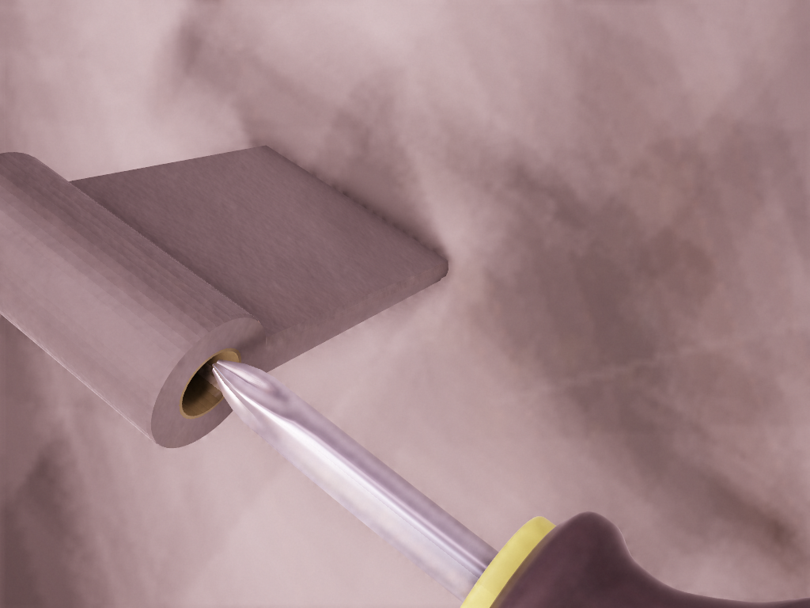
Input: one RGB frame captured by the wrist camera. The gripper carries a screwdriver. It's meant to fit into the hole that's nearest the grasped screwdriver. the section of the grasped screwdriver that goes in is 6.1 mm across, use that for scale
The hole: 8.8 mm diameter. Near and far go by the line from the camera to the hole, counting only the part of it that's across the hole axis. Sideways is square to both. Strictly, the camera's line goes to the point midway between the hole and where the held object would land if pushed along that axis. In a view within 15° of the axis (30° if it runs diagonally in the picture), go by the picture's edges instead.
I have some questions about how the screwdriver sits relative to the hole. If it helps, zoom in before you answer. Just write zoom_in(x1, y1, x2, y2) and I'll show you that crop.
zoom_in(160, 220, 440, 500)
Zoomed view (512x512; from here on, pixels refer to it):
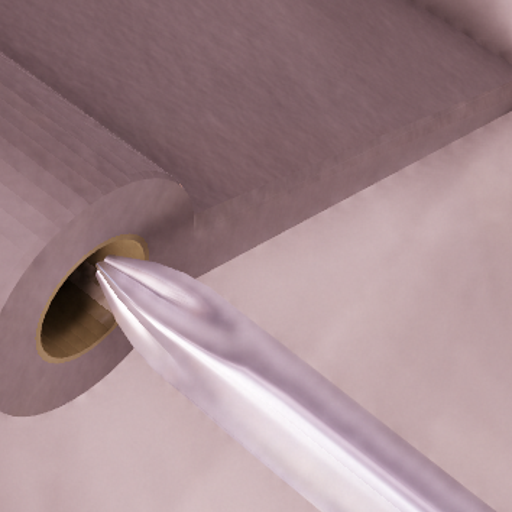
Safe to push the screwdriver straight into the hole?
No. Shift the screwdriver 2.0 mm down in the image and 2.2 mm away from the camera. Then slide it straight in.
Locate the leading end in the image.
(102, 265)
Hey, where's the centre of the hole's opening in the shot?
(94, 298)
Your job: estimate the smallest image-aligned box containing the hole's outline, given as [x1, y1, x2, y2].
[40, 239, 144, 357]
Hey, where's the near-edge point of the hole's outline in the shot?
(66, 278)
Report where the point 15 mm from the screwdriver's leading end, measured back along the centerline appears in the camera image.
(280, 407)
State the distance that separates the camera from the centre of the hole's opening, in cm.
11.4 cm
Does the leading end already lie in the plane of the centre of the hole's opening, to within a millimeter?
Yes
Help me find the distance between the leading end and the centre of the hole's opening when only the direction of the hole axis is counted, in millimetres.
0.2
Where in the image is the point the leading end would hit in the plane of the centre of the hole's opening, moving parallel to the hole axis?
(100, 263)
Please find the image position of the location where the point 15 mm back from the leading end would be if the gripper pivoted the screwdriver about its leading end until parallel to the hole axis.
(282, 403)
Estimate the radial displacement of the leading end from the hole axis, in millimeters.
3.0
